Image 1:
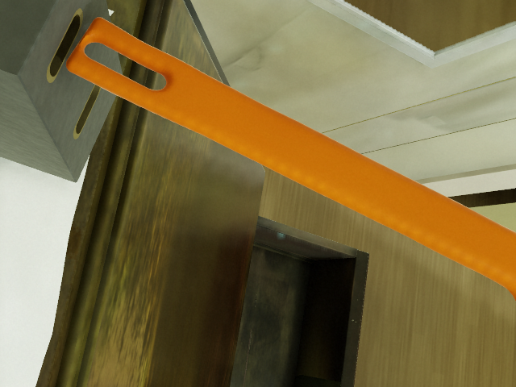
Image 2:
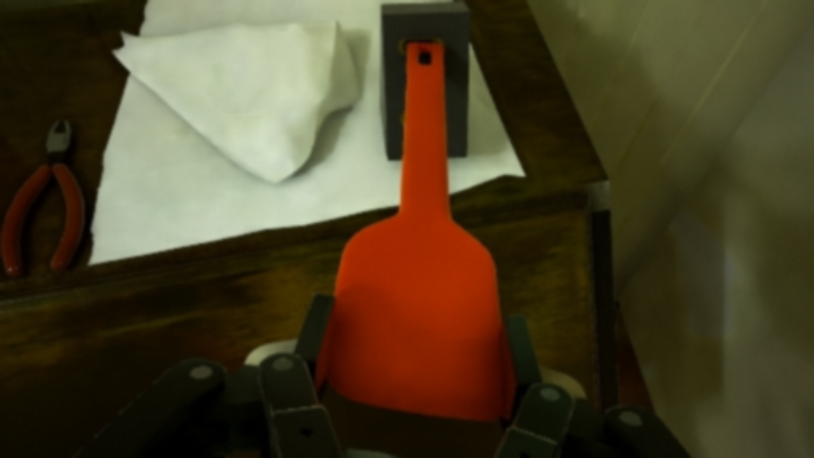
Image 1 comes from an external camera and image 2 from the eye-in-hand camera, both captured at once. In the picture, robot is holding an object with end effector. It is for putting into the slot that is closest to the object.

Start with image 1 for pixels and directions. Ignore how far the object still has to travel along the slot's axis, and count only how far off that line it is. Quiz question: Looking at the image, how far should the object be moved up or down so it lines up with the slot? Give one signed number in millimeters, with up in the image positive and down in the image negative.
-2.7 mm
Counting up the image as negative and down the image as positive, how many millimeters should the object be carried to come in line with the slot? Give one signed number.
+2.7 mm
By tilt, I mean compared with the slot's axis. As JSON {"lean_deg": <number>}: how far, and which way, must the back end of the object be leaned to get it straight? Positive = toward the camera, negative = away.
{"lean_deg": 7}
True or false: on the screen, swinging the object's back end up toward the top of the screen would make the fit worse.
False
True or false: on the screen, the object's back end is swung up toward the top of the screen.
False
